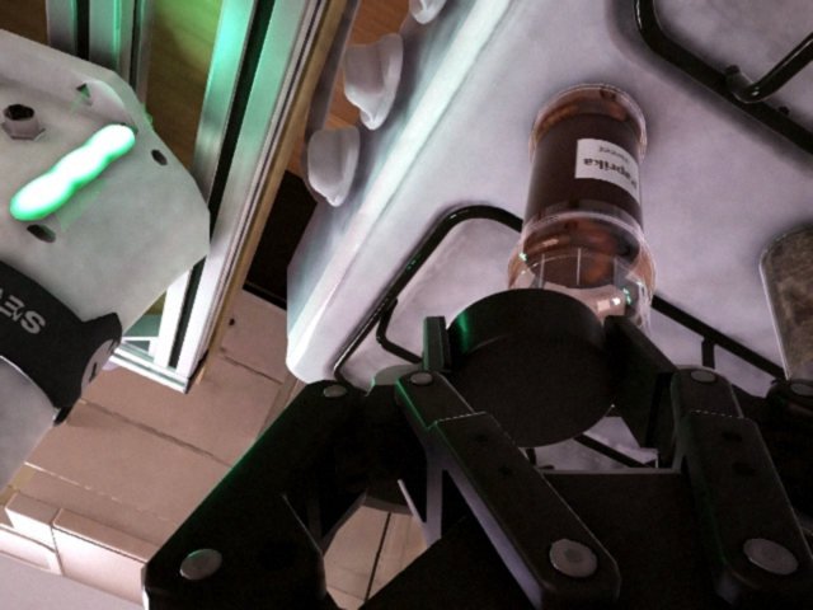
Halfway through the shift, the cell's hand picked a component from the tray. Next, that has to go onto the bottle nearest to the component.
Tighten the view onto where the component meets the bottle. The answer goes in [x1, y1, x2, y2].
[400, 120, 770, 490]
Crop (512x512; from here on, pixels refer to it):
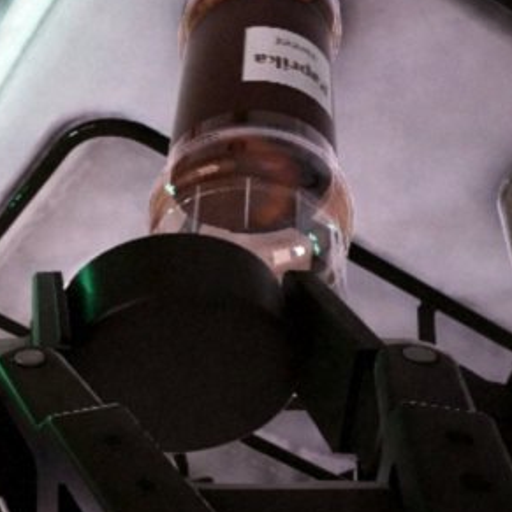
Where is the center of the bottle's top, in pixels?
(242, 293)
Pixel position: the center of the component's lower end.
(168, 319)
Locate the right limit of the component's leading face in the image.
(283, 315)
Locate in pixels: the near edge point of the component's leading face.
(169, 231)
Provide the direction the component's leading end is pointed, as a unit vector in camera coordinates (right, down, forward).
[0.04, -0.64, 0.77]
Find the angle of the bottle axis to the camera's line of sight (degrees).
50
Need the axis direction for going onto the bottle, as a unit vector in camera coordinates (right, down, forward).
[0.23, -0.73, 0.64]
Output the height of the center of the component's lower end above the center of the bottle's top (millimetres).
10.6
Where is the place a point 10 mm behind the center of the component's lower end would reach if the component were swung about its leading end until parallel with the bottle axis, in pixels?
(163, 355)
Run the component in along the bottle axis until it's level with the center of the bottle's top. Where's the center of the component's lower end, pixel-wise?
(172, 283)
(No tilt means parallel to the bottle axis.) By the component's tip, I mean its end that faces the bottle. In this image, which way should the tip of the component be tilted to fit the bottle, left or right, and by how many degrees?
Right, 12 degrees
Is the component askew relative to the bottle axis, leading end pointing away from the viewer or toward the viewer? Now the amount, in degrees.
8 degrees away
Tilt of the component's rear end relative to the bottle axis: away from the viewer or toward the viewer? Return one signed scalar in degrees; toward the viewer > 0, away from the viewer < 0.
8
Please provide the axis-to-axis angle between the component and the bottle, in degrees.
14
